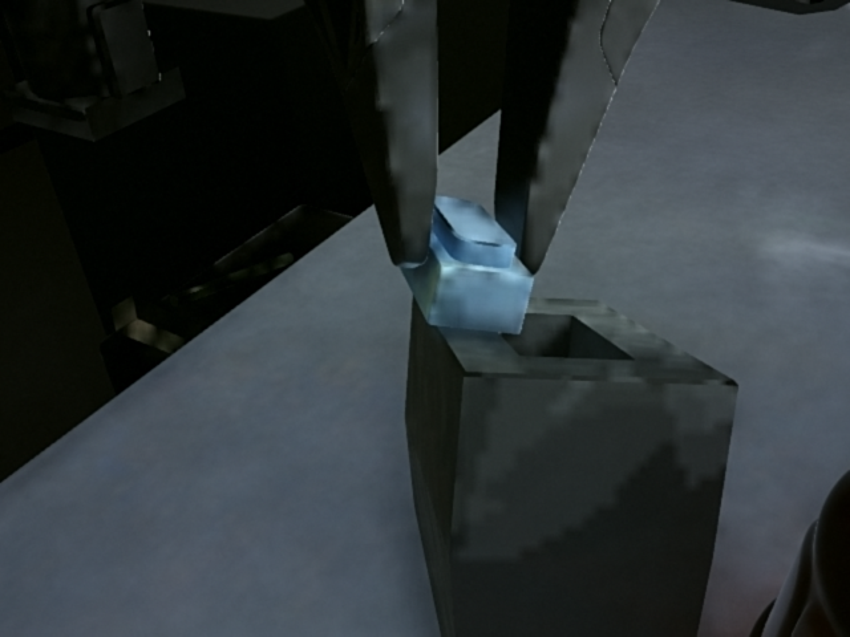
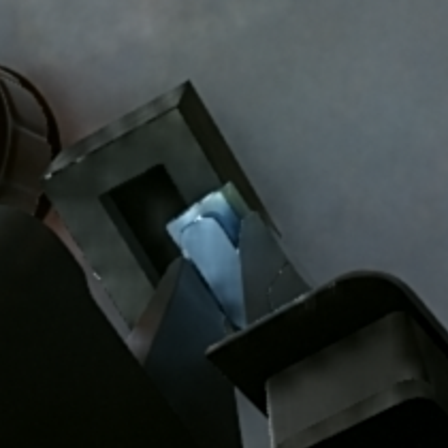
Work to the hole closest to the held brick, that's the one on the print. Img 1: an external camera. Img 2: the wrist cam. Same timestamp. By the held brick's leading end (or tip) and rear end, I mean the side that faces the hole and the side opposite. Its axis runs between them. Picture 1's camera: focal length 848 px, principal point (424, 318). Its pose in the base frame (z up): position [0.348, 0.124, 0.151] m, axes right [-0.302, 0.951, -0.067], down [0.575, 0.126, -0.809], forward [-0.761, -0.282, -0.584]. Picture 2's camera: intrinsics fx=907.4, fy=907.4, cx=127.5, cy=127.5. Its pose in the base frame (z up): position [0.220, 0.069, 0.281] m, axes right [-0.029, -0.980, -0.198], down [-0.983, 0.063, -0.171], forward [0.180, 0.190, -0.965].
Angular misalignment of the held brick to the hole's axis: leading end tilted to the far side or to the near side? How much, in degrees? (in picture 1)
9 degrees to the far side
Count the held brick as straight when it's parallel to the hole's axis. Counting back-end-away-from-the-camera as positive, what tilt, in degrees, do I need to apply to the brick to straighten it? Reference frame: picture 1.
9 degrees
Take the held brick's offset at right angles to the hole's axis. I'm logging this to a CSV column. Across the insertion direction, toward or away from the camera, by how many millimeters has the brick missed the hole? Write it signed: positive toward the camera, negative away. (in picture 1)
-7
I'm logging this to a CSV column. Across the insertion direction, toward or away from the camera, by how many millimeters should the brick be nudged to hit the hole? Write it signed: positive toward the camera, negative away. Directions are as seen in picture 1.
7
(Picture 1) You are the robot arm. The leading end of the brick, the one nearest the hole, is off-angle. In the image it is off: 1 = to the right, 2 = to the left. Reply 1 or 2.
2
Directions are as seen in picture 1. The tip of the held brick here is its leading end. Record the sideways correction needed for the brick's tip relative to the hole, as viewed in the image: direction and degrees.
Right, 9°
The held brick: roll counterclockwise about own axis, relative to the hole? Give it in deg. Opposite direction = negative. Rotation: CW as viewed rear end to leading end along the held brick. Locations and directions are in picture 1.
+6
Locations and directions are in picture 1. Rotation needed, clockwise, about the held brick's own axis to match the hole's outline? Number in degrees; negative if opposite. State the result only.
+6
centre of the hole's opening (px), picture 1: (549, 333)
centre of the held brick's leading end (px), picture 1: (452, 293)
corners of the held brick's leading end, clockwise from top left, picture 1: (394, 258), (472, 268), (521, 335), (428, 325)
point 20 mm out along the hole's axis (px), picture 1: (561, 215)
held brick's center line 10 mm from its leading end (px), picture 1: (464, 240)
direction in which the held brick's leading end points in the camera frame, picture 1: [-0.20, 0.91, 0.37]
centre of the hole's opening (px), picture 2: (164, 238)
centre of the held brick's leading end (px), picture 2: (241, 255)
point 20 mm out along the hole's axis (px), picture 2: (153, 273)
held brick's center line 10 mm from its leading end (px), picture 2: (230, 267)
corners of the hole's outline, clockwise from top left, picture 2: (96, 196), (161, 162), (232, 280), (167, 311)
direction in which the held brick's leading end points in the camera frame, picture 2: [0.35, -0.15, 0.92]
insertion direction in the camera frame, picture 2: [0.17, -0.27, 0.95]
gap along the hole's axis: 4 mm
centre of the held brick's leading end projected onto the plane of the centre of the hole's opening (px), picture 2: (241, 248)
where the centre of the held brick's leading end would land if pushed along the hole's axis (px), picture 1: (451, 316)
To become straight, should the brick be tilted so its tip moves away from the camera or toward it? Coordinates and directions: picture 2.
It should be tilted so its tip moves toward the camera.
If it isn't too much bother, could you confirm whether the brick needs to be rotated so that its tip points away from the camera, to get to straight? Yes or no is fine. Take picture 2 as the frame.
No
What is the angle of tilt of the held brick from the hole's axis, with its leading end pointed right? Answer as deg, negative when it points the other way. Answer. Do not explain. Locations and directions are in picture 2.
+12
